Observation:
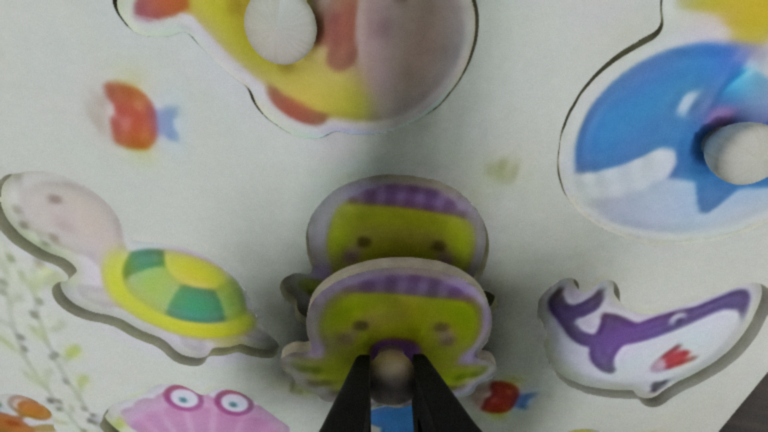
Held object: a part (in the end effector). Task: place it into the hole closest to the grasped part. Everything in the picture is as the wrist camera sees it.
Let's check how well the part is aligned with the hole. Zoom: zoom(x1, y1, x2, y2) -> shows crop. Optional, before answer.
zoom(230, 32, 630, 432)
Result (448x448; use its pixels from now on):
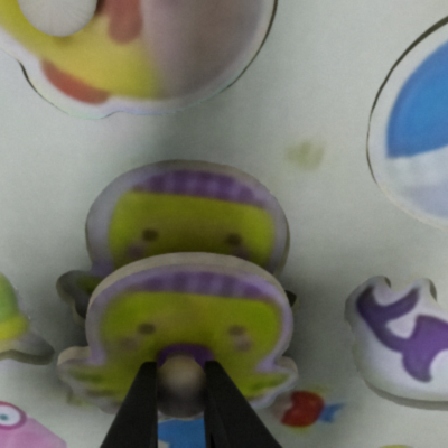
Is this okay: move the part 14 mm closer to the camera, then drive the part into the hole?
No. Tilt the part's tail end 7° closer to the camera, pivoting on its leading end. Then make that move, and guide it straight in.
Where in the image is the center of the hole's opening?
(182, 277)
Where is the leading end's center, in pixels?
(182, 347)
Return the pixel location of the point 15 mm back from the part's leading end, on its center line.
(186, 405)
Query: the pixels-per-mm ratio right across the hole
4.1
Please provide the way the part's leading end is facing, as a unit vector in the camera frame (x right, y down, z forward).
[-0.03, -0.57, 0.82]
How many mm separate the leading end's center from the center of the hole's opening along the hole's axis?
9 mm
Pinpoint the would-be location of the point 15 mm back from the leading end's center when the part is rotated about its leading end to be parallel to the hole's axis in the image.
(184, 399)
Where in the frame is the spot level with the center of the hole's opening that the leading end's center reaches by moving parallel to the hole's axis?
(182, 321)
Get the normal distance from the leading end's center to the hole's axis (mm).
14 mm
